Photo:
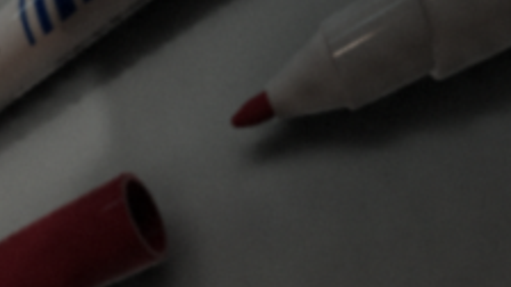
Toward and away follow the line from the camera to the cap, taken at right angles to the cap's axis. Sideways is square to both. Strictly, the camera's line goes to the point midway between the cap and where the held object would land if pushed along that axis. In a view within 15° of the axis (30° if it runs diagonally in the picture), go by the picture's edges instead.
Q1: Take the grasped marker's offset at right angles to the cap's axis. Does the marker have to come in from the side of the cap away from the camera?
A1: Yes
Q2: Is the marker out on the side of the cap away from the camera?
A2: Yes
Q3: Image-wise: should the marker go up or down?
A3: Down
